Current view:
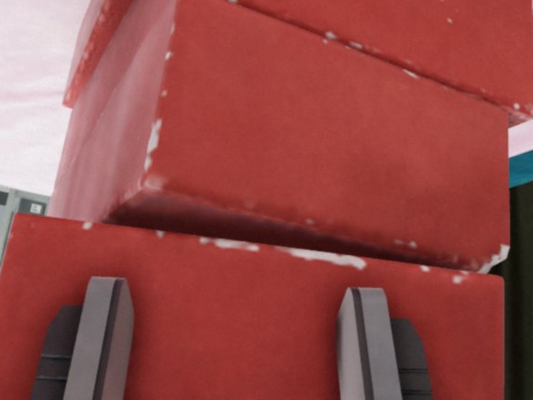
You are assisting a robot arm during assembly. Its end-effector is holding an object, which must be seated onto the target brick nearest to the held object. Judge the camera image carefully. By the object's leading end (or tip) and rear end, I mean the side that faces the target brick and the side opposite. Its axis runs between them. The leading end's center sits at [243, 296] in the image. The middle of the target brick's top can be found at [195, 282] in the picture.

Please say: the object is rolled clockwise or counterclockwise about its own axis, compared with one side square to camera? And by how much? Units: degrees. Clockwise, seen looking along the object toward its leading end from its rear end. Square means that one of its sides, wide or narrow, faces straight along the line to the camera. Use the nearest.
1 degree clockwise
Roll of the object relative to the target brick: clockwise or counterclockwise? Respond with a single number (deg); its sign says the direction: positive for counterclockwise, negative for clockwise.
22
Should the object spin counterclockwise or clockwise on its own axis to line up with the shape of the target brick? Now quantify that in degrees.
22 degrees clockwise
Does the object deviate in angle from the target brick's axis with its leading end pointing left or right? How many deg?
0 degrees
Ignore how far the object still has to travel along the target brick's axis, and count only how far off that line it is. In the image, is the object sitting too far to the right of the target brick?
Yes
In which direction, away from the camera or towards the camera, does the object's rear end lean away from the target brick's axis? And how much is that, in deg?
1 degree away
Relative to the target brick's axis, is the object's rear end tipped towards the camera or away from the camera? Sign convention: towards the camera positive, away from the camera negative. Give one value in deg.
-1
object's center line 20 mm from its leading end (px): [237, 345]
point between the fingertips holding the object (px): [235, 321]
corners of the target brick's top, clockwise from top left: [31, 285], [138, 187], [524, 277], [214, 315]
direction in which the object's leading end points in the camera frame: [0.13, -0.95, 0.29]
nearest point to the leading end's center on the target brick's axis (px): [194, 290]
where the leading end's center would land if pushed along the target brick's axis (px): [244, 289]
